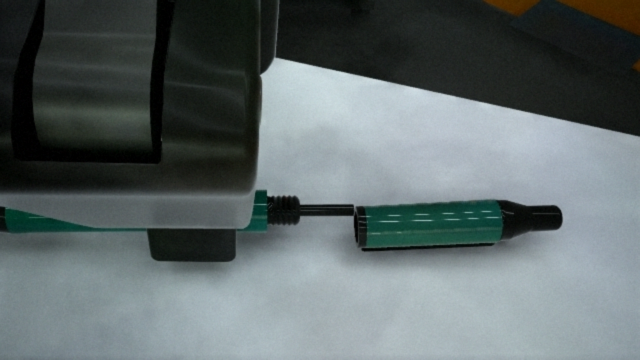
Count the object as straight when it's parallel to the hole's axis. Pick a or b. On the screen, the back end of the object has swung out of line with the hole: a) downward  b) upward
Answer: b
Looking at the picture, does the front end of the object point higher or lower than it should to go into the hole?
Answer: lower
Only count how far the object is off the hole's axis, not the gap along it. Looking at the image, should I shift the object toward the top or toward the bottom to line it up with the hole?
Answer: Shift it toward the bottom of the image.
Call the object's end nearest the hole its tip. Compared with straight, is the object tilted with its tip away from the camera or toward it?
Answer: It's tilted with its tip away from the camera.
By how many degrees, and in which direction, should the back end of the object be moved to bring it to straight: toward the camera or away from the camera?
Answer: 3.2°, away from the camera
